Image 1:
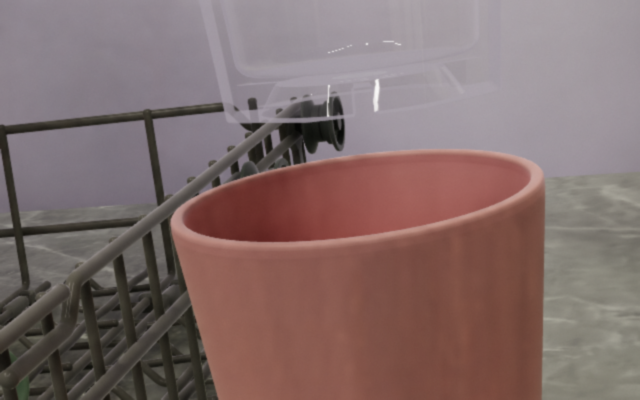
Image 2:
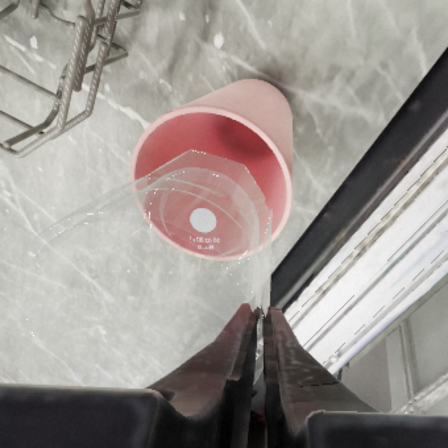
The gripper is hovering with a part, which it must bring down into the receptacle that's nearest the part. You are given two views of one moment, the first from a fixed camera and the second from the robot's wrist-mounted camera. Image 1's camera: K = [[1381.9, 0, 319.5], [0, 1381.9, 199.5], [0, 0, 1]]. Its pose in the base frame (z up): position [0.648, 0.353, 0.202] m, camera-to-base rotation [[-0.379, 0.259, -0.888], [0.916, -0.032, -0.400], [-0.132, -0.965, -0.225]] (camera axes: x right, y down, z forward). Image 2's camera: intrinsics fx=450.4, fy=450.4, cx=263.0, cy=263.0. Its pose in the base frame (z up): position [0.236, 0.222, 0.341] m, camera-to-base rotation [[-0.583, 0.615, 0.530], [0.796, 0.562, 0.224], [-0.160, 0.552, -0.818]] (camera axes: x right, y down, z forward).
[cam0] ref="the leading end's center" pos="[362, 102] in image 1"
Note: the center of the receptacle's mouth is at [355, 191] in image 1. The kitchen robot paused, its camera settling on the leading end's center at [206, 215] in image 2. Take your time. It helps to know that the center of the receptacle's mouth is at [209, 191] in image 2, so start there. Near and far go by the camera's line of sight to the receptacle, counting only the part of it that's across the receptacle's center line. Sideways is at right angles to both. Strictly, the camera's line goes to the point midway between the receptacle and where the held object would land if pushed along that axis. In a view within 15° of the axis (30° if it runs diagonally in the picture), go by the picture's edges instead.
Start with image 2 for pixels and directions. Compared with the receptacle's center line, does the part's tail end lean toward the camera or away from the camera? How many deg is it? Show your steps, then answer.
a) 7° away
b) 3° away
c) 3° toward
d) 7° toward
If it were straight, the part would be seen about 32° from end-on
It's seen about 29° from end-on
Its tail end leans 32 - 29 = 3° toward the camera, so its leading end points away from the camera
So: c
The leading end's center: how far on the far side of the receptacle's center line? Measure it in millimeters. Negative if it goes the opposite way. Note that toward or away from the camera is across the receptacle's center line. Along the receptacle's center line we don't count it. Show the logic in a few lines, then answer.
Image 2: leading end at [206, 215], receptacle at [209, 191]
Image 1: leading end at [362, 102], receptacle at [355, 191]
Let g be the gap along the axis, d the offset away from image 2's camera, and s the offset to the right in image 2
s ≈ 4.6 mm
In image 2 it looks 10.6 mm out along the axis: 0.49 g + 0.87 d - 0.02 s = 10.6
In image 1 it looks 20.2 mm out along the axis: 0.97 g - 0.21 d - 0.07 s = 20.2
Solving: g = 21.2 mm, d = 0.3 mm
So: 0.3
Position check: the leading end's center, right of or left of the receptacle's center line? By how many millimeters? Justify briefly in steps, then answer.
Leading end at [206, 215], receptacle at [209, 191]
Gap along the axis ≈ 21.1 mm
Pushed straight in, it lands at [216, 196]
Its miss has a component of 8.8 px right
Scale that way ≈ 1.92 px/mm
Offset = 8.8 / 1.92 = 4.6 mm
So: Right, 4.6 mm
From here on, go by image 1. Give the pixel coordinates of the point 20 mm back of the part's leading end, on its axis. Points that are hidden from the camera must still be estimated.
[352, 15]
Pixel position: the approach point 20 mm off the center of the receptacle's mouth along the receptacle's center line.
[344, 107]
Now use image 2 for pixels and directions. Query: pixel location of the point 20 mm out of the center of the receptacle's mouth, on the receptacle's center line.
[199, 208]
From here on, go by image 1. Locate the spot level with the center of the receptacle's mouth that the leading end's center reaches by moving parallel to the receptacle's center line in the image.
[374, 190]
